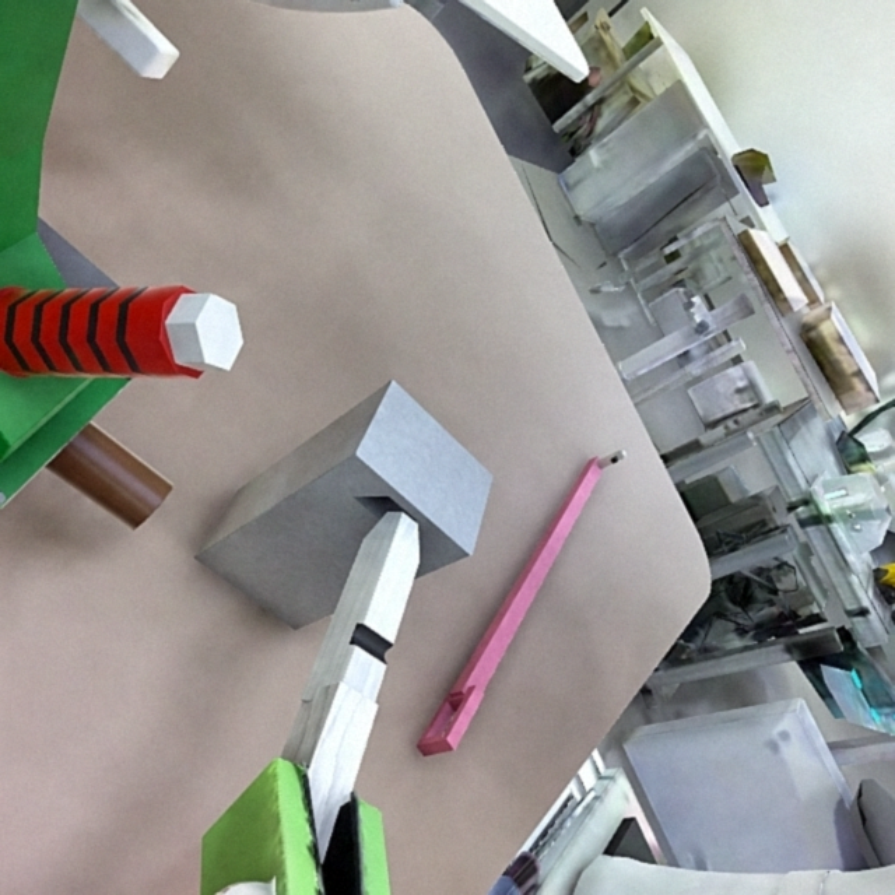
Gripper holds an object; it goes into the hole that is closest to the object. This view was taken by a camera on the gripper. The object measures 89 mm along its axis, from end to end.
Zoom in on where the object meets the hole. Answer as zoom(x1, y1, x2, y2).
zoom(280, 460, 540, 720)
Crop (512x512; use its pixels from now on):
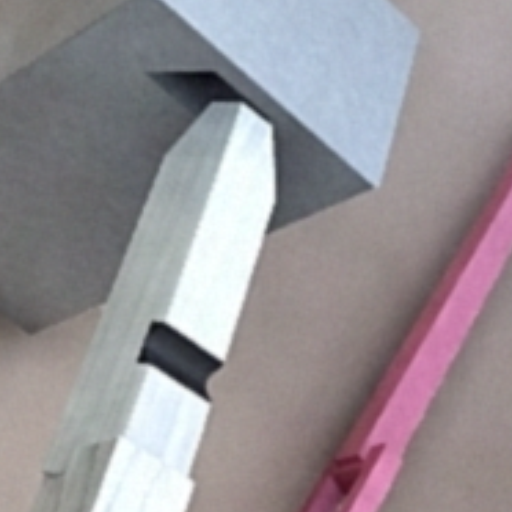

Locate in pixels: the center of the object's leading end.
(242, 113)

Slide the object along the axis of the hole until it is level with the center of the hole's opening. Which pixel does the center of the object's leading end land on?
(246, 103)

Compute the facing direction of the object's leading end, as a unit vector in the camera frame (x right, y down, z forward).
[0.23, -0.70, 0.68]

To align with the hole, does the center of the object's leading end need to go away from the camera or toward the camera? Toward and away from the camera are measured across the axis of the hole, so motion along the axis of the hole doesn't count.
away

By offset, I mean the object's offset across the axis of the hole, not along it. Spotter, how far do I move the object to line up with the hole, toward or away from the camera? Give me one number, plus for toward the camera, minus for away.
-2 mm

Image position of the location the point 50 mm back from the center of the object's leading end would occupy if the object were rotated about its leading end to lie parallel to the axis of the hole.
(128, 412)

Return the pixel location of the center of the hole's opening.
(207, 96)

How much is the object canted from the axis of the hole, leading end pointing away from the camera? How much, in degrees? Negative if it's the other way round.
-3

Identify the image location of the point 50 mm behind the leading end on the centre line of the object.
(132, 425)

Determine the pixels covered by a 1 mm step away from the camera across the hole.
4.2

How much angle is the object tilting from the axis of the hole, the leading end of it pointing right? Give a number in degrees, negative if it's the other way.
-1

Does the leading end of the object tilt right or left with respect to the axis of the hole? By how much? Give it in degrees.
left, 1°

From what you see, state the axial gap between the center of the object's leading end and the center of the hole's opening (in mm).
2 mm

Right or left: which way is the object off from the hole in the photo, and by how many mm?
Right, 6 mm
